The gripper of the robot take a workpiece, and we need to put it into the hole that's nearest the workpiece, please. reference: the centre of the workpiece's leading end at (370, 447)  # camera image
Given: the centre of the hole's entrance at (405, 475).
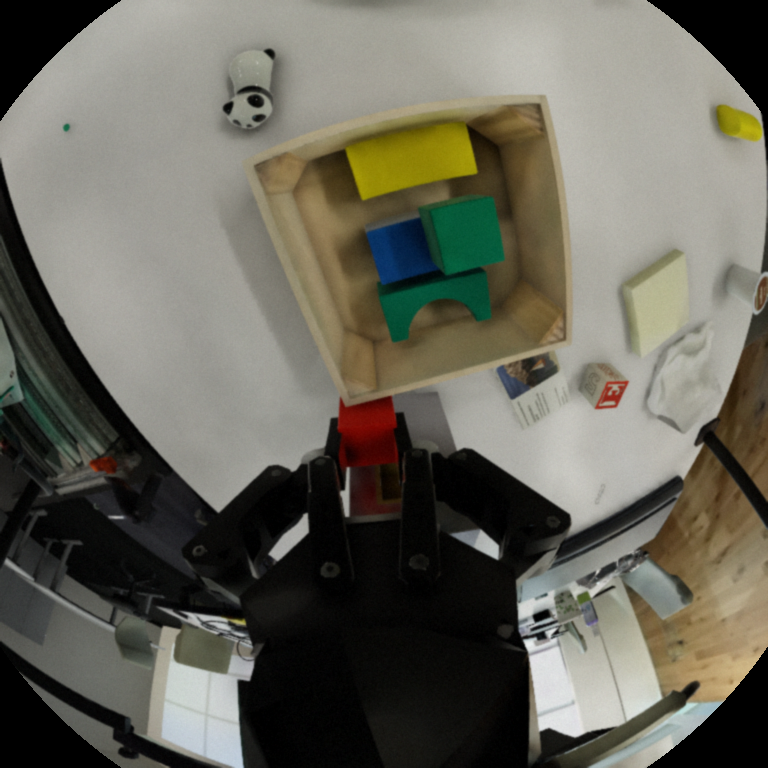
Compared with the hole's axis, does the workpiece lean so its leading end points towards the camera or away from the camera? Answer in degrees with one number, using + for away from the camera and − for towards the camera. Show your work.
If it were straight, the workpiece would be seen about 44° from end-on
It's seen about 48° from end-on
Its rear end leans 48 - 44 = 4° away from the camera, so its leading end points towards the camera
Answer: -4
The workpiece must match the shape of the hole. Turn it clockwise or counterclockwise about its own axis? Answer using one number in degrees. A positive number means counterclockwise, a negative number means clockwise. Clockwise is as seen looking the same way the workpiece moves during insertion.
-1
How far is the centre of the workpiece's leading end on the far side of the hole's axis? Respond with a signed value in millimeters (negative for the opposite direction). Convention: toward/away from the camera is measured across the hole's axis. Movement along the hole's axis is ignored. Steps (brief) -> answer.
Leading end at (370, 447), hole at (405, 475)
Gap along the axis ≈ 13.9 mm
Pushed straight in, it lands at (372, 463)
Its miss has a component of 14.6 px away from the camera
Scale that way ≈ 1.27 px/mm
Offset = 14.6 / 1.27 = 11.5 mm
Answer: 11.5
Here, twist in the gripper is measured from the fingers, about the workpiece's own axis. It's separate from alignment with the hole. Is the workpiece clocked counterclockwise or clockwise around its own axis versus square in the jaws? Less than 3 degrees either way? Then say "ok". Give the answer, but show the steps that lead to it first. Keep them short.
Across its leading end, its midline runs from (345, 449) to (395, 445)
Square in the fingers, that would run from (345, 449) to (395, 445)
So it's rolled about 0°
Answer: ok
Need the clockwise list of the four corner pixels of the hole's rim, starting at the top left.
(378, 458), (427, 453), (436, 494), (381, 500)
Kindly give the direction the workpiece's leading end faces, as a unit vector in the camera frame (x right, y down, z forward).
[0.05, 0.86, 0.51]
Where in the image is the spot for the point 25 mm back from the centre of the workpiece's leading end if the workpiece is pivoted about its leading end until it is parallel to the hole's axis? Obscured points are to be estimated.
(366, 415)
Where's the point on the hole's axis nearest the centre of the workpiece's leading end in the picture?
(405, 460)
